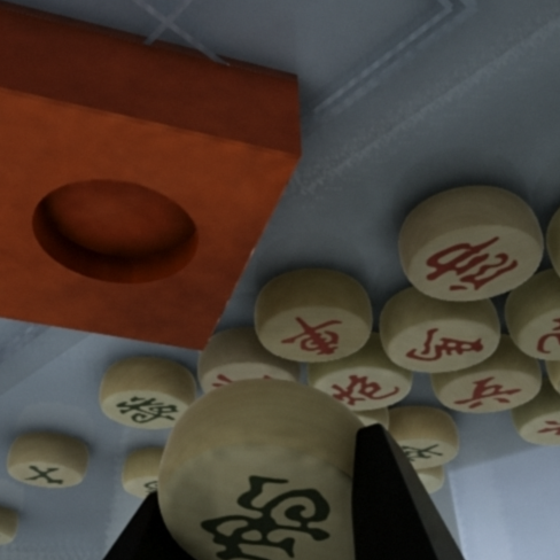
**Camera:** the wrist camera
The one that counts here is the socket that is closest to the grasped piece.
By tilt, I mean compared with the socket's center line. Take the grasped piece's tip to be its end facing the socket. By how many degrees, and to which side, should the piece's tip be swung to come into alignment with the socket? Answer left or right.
8 degrees, left
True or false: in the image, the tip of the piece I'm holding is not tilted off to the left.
True
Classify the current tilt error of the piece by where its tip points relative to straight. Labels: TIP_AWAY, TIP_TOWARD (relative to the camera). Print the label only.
TIP_AWAY
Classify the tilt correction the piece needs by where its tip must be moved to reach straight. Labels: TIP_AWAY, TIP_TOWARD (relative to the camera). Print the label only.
TIP_TOWARD
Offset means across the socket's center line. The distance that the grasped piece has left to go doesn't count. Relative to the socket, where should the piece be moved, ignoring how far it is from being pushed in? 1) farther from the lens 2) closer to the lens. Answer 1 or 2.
1
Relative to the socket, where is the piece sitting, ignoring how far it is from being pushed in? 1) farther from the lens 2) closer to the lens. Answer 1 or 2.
2
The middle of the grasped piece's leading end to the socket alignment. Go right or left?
Left
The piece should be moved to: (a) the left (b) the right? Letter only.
a
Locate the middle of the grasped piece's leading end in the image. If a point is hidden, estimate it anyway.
(274, 451)
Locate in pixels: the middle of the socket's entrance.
(116, 236)
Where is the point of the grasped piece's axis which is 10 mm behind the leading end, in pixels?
(268, 502)
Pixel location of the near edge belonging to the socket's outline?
(113, 179)
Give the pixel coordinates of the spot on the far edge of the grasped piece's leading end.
(256, 515)
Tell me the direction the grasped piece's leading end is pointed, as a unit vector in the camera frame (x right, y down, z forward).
[0.13, -0.48, 0.87]
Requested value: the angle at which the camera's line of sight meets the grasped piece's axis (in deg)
49°
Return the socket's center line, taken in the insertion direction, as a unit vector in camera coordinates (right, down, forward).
[0.03, -0.75, 0.66]
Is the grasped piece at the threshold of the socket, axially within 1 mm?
No
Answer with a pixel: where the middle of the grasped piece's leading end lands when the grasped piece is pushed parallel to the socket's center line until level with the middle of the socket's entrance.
(272, 230)
